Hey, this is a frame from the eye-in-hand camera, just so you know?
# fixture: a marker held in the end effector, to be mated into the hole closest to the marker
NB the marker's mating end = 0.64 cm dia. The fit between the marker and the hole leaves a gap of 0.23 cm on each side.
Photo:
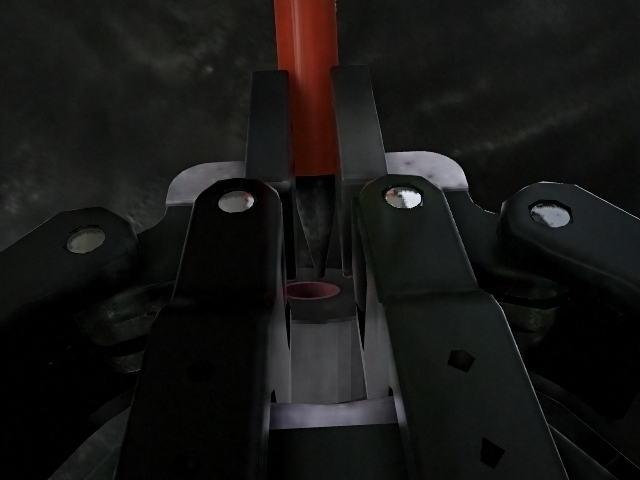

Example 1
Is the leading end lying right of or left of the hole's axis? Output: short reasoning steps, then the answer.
Leading end at (320, 277), hole at (308, 290)
Gap along the axis ≈ 2.0 mm
Pushed straight in, it lands at (320, 286)
Its miss has a component of 12.2 px right
Scale that way ≈ 4.72 px/mm
Offset = 12.2 / 4.72 = 2.6 mm
Answer: right
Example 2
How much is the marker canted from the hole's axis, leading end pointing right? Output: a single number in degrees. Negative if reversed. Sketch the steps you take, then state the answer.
Leading end at (320, 277)
50 mm back along its center line: (306, 32)
If it were straight, that would be at (318, 31)
The difference has a component of 12.3 px left
At about 5.09 px/mm, that's 12.3 / 5.09 = 2.4 mm
Its tail end leans asin(2.4 / 50) = 3° that way, so its leading end points right
Answer: +3
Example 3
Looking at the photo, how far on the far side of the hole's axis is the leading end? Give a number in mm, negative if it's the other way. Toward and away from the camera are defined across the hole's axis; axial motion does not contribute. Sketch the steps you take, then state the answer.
Leading end at (320, 277), hole at (308, 290)
Gap along the axis ≈ 2.0 mm
Pushed straight in, it lands at (320, 286)
Its miss has a component of 3.1 px farther from the camera
Scale that way ≈ 1.32 px/mm
Offset = 3.1 / 1.32 = 2.3 mm
Answer: +2.3
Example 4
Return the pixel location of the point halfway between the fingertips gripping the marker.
(312, 117)
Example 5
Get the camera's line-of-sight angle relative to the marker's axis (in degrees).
75
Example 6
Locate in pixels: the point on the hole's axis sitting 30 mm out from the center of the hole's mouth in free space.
(306, 145)
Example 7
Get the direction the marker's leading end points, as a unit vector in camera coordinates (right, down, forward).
[0.06, 0.98, 0.19]
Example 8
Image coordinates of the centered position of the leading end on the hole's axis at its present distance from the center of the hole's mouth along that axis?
(308, 280)
